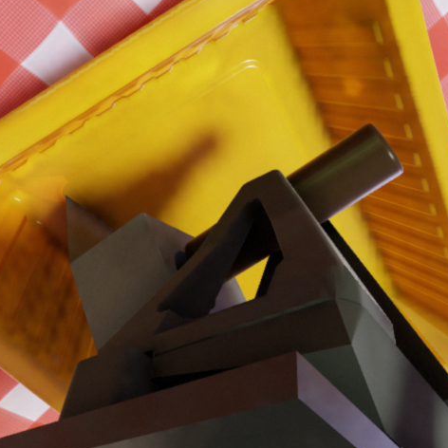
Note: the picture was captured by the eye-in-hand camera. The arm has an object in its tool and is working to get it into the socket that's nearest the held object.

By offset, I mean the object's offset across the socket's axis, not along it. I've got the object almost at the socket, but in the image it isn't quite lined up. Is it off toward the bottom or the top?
top

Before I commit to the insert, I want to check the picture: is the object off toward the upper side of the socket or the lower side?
It's off toward the upper side in the picture.

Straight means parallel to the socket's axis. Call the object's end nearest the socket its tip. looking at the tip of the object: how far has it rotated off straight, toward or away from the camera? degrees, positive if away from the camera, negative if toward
+2°
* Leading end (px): (199, 266)
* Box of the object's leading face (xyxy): [183, 243, 216, 290]
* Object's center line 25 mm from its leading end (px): (258, 228)
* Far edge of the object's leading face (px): (207, 261)
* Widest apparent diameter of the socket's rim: 68 px
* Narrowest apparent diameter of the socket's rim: 23 px
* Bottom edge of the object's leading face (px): (214, 289)
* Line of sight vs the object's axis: 69 degrees
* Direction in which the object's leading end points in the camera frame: [-0.80, 0.54, 0.27]
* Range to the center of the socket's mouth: 17.2 cm
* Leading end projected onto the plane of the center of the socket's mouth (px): (192, 271)
